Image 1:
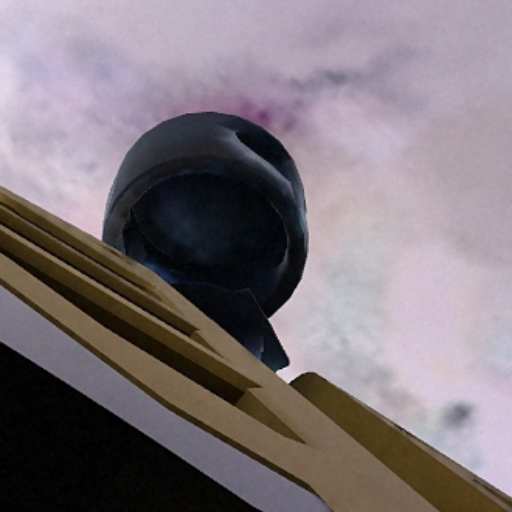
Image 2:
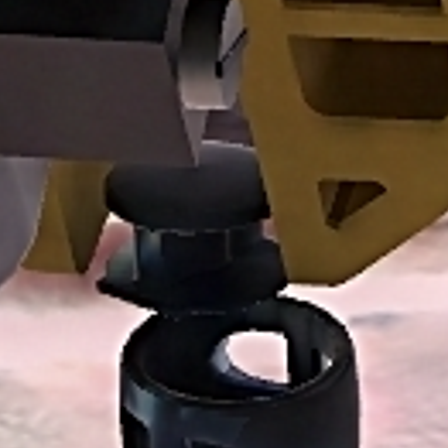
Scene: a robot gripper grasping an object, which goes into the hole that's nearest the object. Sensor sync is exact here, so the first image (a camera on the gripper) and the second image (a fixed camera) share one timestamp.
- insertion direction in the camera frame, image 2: [0.04, 0.90, 0.44]

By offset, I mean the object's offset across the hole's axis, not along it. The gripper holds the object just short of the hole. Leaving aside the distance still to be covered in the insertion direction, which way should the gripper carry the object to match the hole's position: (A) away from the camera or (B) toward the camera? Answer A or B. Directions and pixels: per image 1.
B

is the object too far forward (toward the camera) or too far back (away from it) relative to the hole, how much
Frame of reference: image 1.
too far back, 7.7 mm
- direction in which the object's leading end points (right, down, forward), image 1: [0.16, -0.54, 0.82]
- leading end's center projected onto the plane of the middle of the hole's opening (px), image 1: [196, 336]
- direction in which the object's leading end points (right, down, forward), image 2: [0.02, 0.94, 0.34]

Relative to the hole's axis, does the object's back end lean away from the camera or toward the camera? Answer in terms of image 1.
away

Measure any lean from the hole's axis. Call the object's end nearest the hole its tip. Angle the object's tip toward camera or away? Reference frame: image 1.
away
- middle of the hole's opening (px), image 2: [237, 348]
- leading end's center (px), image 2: [199, 277]
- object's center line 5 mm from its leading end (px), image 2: [197, 211]
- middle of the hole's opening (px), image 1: [203, 253]
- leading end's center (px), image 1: [195, 346]
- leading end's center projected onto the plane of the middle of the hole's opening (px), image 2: [200, 295]
